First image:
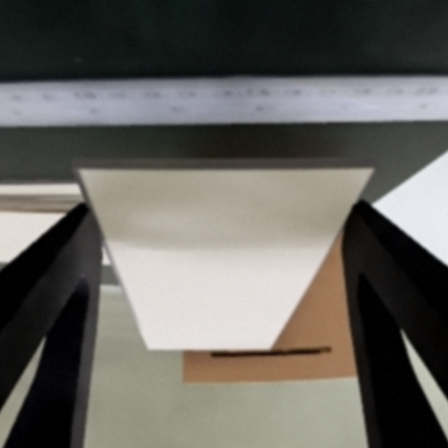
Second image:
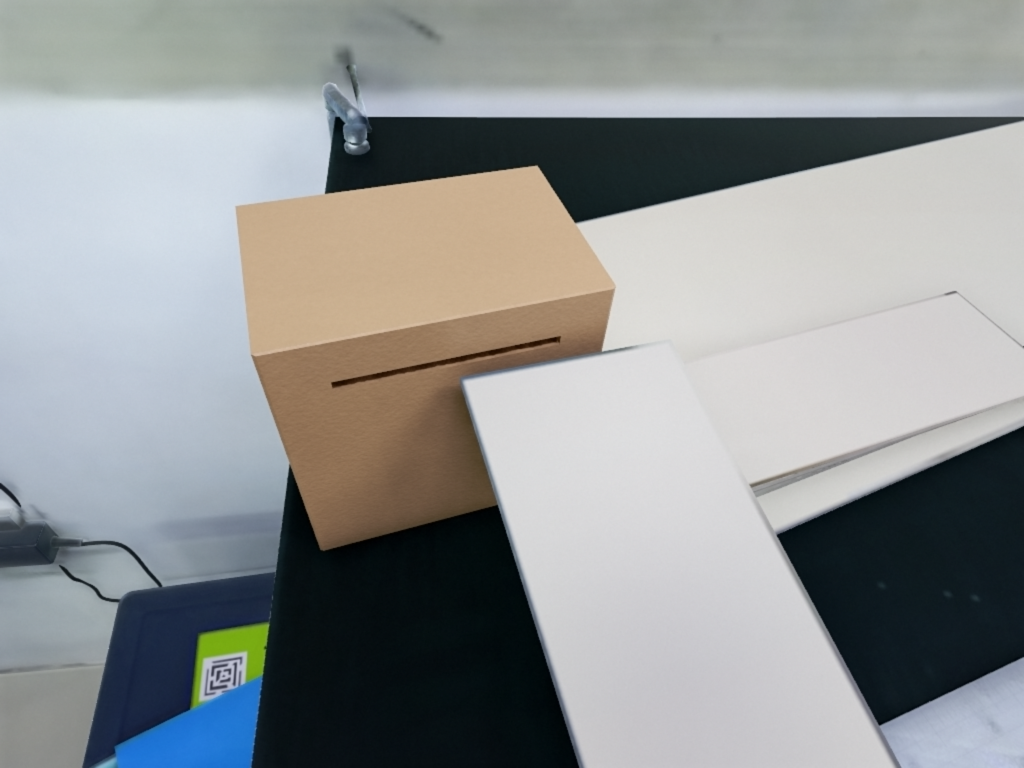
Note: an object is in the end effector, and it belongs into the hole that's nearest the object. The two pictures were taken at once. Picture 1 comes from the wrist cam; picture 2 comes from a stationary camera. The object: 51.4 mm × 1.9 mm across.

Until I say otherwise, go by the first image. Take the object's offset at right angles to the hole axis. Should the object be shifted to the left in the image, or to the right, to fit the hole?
It should be shifted to the right.
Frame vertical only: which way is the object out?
Toward the top
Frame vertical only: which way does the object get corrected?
Toward the bottom
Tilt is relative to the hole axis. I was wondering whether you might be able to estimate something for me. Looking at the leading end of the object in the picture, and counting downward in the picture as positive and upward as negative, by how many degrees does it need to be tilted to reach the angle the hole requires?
-7.2°
